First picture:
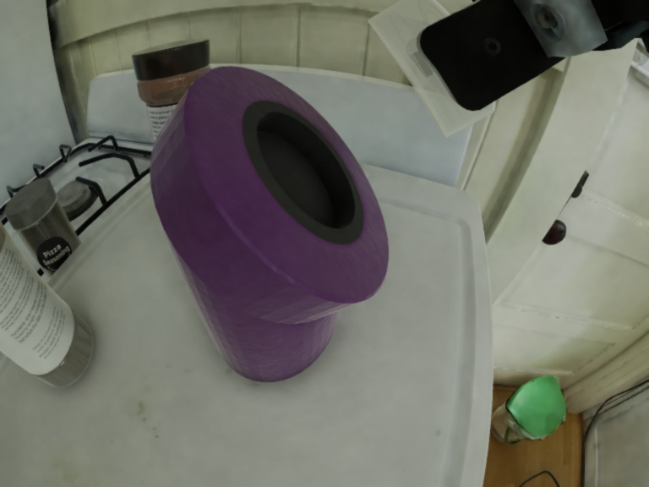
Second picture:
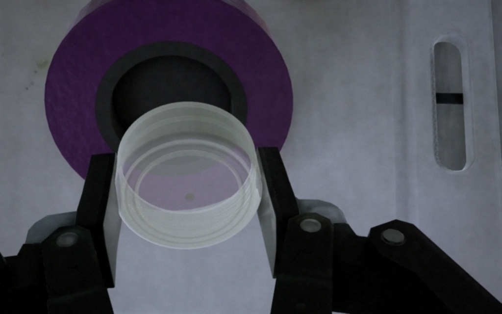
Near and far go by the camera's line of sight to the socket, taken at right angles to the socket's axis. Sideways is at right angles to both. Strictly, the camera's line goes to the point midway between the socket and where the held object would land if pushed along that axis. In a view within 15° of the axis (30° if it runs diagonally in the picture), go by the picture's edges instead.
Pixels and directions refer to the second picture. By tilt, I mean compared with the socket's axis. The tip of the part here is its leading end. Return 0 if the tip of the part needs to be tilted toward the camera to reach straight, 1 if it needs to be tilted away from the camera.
1

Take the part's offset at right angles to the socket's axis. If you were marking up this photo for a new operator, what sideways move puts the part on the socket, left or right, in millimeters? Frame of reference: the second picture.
Left, 5.2 mm

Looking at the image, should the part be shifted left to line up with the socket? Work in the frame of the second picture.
Yes

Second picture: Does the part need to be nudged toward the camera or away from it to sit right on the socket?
Away from it

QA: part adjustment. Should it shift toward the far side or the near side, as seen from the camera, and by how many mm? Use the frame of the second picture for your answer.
Far side, 4.8 mm

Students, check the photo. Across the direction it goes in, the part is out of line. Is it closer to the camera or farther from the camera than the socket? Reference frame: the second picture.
Closer
